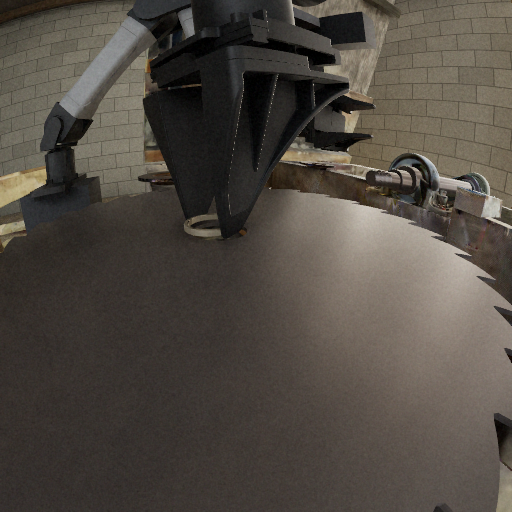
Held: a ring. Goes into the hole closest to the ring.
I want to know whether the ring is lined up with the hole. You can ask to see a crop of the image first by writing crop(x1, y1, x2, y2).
crop(140, 150, 280, 290)
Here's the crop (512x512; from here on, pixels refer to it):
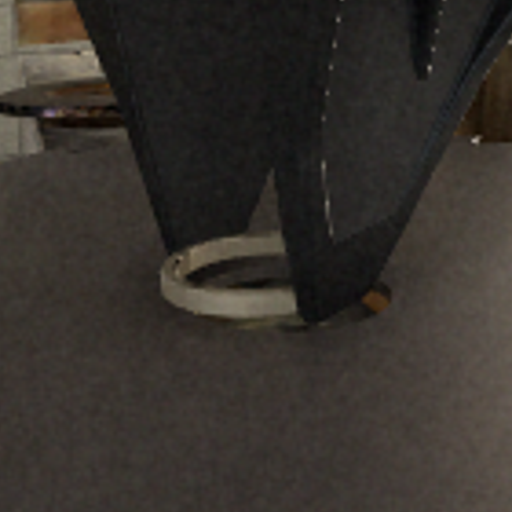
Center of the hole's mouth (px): (289,294)
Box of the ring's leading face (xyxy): [162, 250, 364, 317]
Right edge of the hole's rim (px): (392,292)
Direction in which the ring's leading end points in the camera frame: [-0.01, 0.90, 0.43]
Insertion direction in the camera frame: [-0.03, 0.91, 0.42]
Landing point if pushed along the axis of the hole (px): (263,291)
